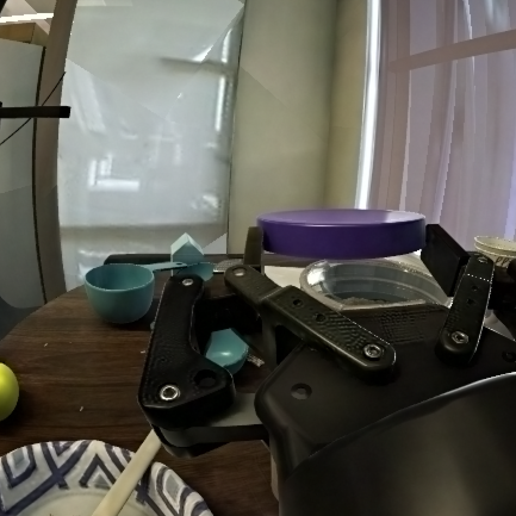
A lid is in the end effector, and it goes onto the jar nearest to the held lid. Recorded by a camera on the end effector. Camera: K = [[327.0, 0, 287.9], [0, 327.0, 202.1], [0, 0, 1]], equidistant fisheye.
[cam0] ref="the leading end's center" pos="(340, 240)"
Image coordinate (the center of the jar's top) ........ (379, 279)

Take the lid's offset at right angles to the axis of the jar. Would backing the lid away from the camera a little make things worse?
Yes
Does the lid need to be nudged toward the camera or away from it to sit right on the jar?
Toward it
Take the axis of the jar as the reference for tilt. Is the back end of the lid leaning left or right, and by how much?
Left, 7°
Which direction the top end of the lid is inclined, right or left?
It is inclined to the left.
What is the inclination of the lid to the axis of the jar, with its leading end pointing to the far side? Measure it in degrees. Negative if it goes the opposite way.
-4
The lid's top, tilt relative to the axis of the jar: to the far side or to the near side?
Far side
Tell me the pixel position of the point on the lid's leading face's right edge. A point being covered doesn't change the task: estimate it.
(425, 241)
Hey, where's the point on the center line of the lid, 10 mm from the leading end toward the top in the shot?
(340, 222)
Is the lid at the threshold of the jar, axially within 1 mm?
No
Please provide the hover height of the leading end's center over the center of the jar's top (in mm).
17.9 mm
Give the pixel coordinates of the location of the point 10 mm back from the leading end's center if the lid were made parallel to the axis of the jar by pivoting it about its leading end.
(342, 223)
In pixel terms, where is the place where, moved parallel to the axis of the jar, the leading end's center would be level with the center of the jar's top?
(336, 270)
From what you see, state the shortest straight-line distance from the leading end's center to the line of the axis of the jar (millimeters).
24.8 mm
